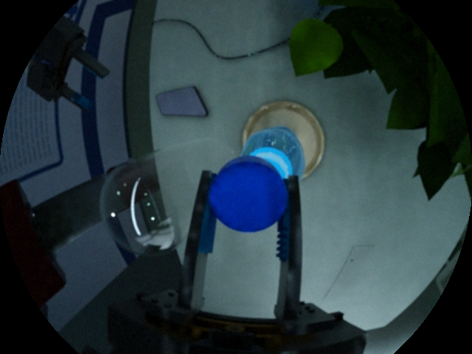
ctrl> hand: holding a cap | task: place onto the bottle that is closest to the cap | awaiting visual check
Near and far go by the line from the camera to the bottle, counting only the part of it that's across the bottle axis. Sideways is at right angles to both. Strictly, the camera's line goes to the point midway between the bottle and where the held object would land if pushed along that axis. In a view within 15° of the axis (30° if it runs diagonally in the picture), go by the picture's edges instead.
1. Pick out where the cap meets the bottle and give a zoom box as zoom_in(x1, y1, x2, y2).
zoom_in(200, 120, 330, 250)
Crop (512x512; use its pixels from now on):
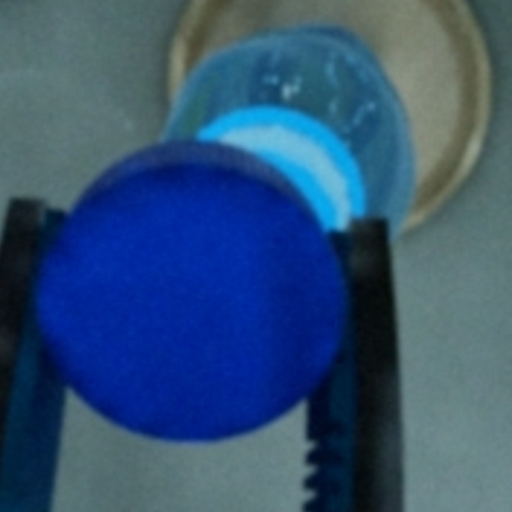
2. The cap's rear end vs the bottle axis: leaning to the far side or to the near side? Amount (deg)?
7 degrees to the near side
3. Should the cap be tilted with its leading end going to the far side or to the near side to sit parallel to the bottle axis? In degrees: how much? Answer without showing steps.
7 degrees to the near side
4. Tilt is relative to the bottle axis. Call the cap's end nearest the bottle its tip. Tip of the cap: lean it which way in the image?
Right
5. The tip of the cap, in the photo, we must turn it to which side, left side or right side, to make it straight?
right
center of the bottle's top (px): [252, 235]
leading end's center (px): [194, 264]
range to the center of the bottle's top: 12.0 cm
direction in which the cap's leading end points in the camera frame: [0.10, -0.31, 0.94]
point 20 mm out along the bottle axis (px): [231, 278]
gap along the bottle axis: 20.8 mm
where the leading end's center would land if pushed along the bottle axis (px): [221, 222]
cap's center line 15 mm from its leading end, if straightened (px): [167, 306]
